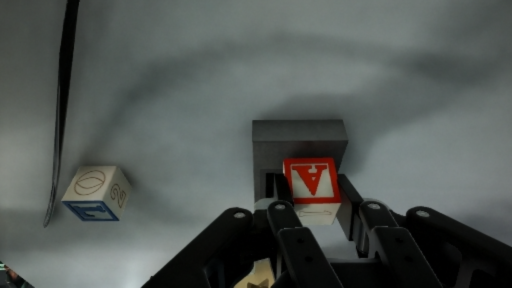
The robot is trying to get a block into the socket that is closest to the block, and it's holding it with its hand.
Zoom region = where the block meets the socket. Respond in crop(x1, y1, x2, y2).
crop(230, 80, 410, 260)
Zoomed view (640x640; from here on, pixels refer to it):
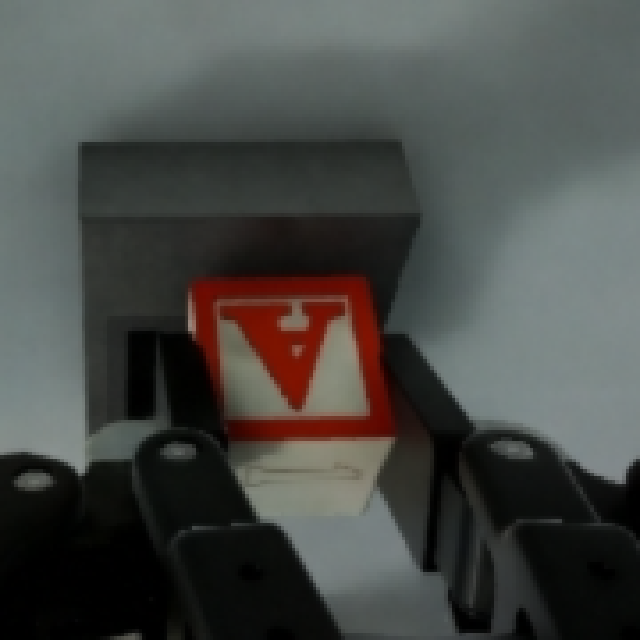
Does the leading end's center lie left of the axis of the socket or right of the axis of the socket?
right
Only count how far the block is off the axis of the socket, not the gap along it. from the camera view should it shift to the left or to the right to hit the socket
to the left
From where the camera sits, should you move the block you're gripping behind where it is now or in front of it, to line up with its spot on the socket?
Behind
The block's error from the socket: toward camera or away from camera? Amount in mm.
Toward camera, 20.1 mm.
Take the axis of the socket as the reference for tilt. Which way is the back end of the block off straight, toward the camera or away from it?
Away from the camera, by 5°.
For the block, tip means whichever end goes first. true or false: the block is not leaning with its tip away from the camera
true
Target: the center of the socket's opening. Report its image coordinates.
(216, 383)
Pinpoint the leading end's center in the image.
(270, 324)
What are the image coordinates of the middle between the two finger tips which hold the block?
(277, 387)
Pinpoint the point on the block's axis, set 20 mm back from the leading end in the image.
(283, 424)
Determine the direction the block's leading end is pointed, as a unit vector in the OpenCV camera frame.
[0.00, -0.79, 0.62]
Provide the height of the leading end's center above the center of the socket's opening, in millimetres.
1.6
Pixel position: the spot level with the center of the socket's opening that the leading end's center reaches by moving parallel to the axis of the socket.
(269, 317)
